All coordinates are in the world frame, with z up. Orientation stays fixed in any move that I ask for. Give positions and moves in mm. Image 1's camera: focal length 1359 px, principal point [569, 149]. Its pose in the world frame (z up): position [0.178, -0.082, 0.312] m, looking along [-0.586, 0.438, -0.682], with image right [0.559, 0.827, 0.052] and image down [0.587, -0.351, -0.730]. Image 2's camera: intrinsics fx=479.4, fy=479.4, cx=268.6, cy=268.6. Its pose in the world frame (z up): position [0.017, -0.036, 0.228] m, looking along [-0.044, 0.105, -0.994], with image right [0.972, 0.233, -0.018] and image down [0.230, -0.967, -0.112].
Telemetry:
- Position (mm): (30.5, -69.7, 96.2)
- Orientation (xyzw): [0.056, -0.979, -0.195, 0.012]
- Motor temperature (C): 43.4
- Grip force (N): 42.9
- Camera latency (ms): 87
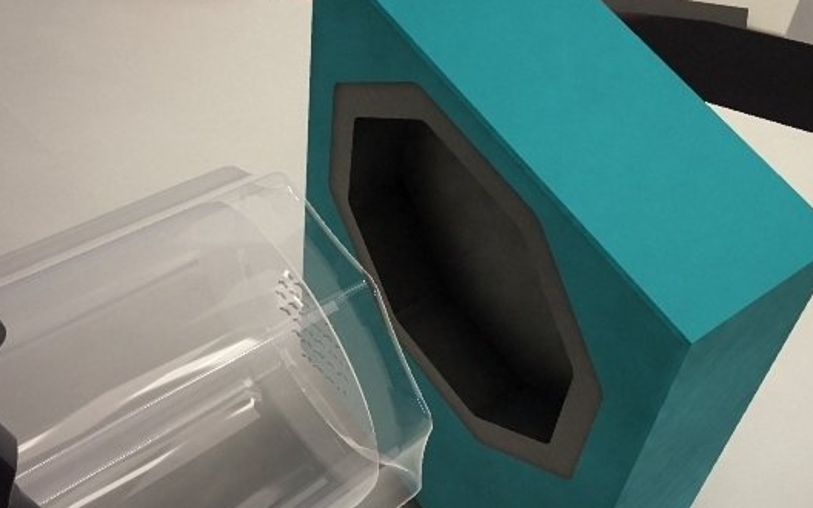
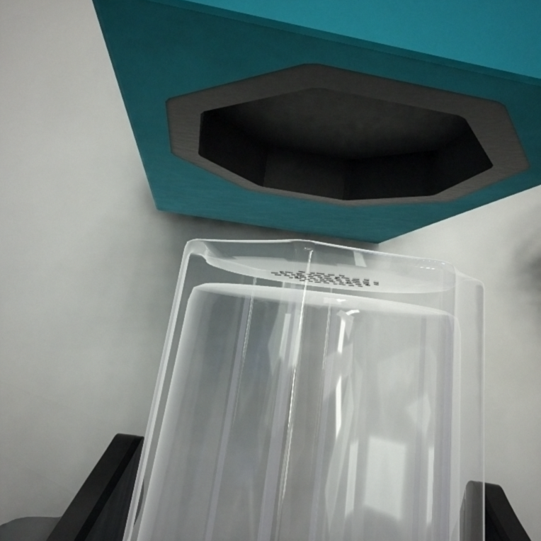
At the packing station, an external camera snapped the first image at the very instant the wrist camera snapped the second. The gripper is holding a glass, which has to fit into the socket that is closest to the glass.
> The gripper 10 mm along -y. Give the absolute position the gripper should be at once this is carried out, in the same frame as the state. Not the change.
(30.5, -79.7, 96.2)
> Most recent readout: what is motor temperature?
43.4 C
